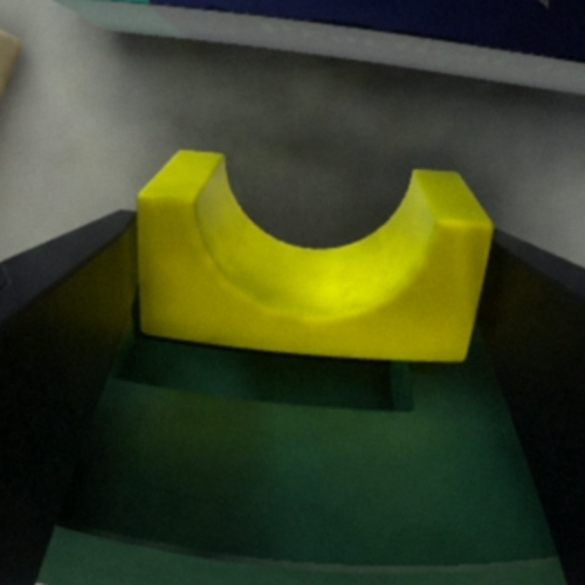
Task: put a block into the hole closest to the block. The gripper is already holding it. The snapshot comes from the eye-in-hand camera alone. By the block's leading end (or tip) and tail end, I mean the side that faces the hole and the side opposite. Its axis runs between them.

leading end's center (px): (305, 315)
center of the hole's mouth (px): (254, 344)
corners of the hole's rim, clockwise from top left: (130, 281), (401, 309), (415, 412), (80, 372)
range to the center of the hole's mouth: 12.1 cm
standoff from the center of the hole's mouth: 5.6 mm
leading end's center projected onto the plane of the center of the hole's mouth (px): (303, 335)
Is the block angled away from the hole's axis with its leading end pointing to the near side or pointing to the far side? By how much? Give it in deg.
near side, 7 degrees
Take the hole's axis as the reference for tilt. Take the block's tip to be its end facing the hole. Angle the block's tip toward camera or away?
away
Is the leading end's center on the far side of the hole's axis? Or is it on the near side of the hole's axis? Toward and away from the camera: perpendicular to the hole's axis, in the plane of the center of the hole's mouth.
far side
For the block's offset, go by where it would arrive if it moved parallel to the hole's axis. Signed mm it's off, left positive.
-9.8 mm
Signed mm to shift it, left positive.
9.8 mm
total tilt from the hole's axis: 7 degrees
